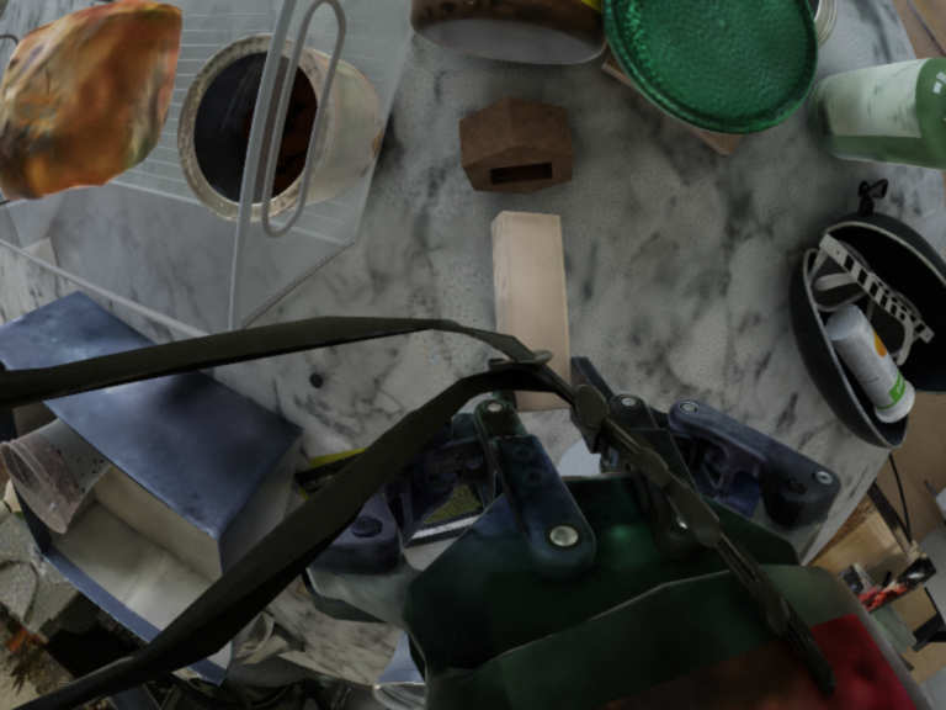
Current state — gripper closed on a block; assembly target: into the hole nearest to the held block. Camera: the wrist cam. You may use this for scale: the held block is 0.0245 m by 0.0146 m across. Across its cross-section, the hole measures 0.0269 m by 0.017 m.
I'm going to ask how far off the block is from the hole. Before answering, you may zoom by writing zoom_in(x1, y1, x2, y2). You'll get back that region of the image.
zoom_in(360, 90, 750, 480)
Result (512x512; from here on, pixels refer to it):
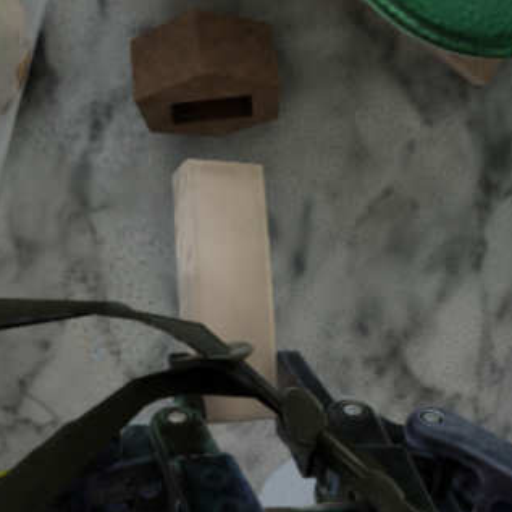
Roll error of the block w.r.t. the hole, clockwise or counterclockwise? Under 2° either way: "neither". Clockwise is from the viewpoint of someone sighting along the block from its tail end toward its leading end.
clockwise
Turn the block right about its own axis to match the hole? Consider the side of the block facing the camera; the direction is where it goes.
no
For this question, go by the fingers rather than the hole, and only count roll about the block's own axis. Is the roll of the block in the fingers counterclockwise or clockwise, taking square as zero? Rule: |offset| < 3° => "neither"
clockwise
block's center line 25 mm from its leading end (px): x=222, y=248
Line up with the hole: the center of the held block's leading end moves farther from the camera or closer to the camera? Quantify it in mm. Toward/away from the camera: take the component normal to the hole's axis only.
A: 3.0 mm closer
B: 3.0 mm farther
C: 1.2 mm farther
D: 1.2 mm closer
B
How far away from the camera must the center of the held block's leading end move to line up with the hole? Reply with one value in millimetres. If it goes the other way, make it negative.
+3.0
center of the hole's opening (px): x=210, y=110
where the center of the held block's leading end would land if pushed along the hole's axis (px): x=210, y=106
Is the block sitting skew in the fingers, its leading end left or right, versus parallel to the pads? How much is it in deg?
1° left
